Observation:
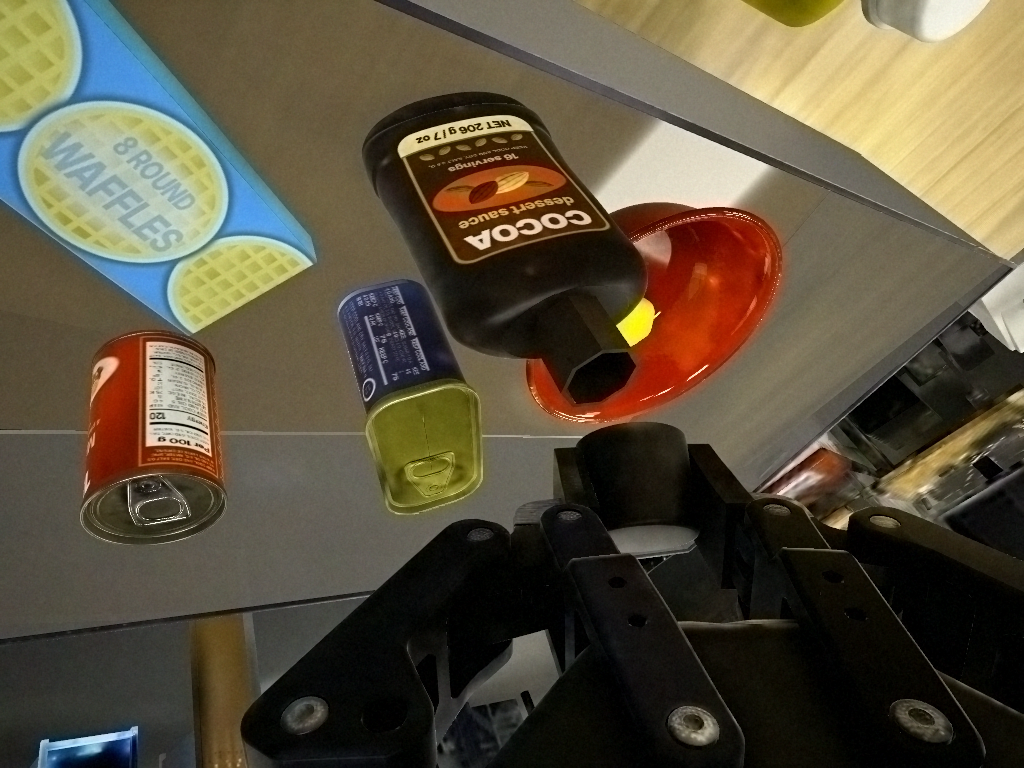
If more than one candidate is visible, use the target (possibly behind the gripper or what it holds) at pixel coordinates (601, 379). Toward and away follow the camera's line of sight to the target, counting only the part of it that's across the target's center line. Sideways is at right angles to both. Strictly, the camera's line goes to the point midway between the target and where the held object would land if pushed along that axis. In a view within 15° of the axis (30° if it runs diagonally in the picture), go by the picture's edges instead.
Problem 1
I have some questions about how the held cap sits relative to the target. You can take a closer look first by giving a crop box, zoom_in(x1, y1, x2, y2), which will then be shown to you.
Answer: zoom_in(450, 290, 760, 600)
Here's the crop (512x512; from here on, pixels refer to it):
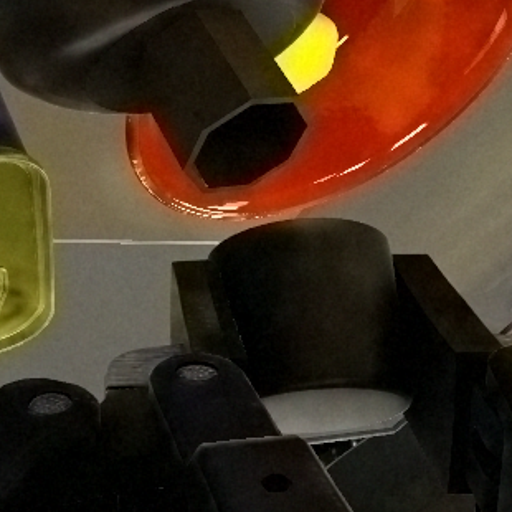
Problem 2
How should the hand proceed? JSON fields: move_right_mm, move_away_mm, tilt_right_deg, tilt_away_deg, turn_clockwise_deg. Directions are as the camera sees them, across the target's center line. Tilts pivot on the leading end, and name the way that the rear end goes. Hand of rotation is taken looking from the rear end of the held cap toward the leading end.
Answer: {"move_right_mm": 2.7, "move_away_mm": -4.9, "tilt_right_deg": 22, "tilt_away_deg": -2, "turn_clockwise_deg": 0}
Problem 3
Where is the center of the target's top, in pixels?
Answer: x=250, y=147
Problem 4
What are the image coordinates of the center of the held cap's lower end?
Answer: x=296, y=254
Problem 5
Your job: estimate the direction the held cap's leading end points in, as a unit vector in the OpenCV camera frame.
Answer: [-0.02, -0.88, 0.48]
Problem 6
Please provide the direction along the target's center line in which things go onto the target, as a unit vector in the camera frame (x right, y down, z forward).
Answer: [-0.36, -0.72, 0.59]
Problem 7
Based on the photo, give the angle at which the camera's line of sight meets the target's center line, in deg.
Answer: 57°
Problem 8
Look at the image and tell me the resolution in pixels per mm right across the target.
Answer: 5.8
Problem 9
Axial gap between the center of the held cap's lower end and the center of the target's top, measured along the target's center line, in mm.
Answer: 19.8 mm
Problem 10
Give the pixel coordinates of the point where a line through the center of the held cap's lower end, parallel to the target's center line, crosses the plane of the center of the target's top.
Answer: x=244, y=168
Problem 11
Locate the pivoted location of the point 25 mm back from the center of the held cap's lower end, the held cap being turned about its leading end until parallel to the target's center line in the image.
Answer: x=373, y=382
